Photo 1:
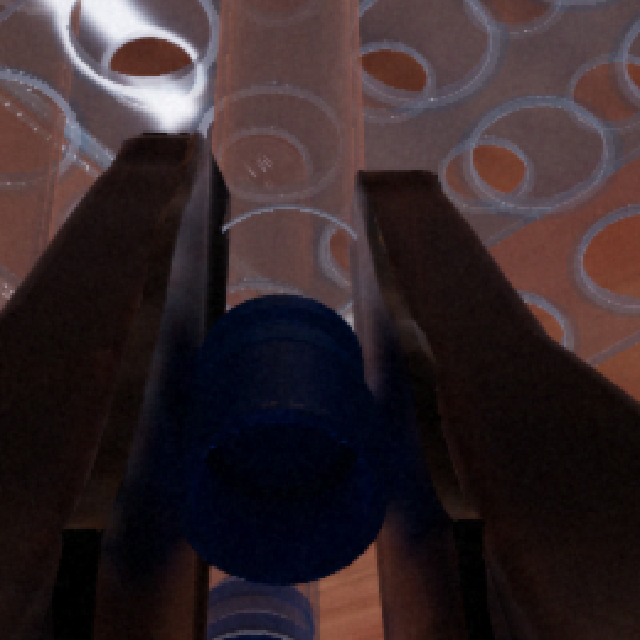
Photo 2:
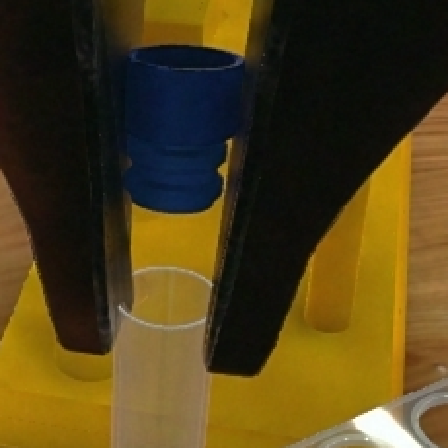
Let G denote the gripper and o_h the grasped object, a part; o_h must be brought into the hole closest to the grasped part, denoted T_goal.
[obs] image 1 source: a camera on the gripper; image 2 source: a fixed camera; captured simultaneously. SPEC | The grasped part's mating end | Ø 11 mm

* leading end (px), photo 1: (281, 353)
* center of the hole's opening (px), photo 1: (286, 268)
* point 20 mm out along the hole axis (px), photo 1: (282, 480)
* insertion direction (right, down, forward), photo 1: [-0.01, -0.65, 0.76]
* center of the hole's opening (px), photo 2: (166, 297)
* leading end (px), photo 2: (172, 200)
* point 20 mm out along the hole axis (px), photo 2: (173, 151)
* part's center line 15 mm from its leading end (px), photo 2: (183, 72)
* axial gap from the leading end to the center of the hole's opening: 11.6 mm
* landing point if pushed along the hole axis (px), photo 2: (167, 281)
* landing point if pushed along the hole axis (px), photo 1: (284, 236)
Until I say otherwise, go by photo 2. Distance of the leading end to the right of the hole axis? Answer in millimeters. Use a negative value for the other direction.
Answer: 0.1
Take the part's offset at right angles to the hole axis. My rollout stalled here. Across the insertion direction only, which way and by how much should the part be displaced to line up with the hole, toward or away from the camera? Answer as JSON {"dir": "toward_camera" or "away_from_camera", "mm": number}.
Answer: {"dir": "toward_camera", "mm": 3.1}
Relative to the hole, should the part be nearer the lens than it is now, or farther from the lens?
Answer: Nearer
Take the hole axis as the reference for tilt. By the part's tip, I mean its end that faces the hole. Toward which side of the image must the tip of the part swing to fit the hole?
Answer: Right
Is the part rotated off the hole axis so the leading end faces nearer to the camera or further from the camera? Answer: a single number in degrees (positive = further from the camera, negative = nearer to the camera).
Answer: -14.4
